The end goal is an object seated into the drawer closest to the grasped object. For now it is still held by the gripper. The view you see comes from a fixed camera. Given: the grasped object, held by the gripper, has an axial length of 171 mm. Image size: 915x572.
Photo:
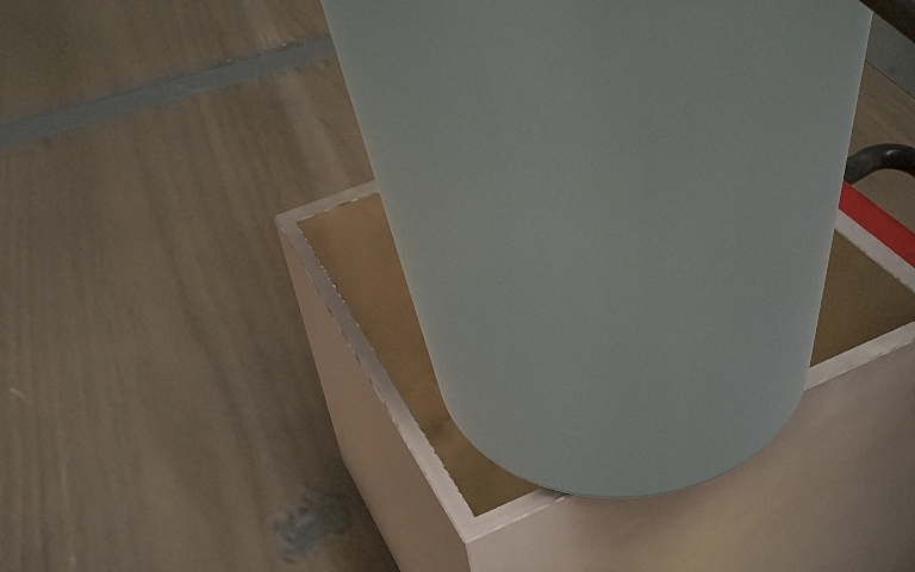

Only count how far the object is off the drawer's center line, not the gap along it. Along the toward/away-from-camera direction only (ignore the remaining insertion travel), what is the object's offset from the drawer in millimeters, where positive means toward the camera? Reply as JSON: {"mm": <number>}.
{"mm": 33.2}
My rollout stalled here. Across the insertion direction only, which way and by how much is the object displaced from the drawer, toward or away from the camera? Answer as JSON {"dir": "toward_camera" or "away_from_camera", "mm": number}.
{"dir": "toward_camera", "mm": 33.2}
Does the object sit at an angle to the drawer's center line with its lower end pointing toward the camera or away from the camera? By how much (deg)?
3 deg away
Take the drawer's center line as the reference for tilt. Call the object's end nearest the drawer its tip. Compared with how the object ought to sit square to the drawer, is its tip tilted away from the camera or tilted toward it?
Away from the camera
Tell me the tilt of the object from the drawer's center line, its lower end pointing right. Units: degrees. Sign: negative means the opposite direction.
1
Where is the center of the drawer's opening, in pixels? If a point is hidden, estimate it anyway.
[585, 262]
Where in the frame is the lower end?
[618, 352]
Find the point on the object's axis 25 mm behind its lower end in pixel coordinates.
[612, 260]
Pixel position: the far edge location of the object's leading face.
[610, 232]
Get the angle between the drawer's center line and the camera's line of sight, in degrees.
50
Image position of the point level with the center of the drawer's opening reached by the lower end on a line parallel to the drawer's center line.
[619, 366]
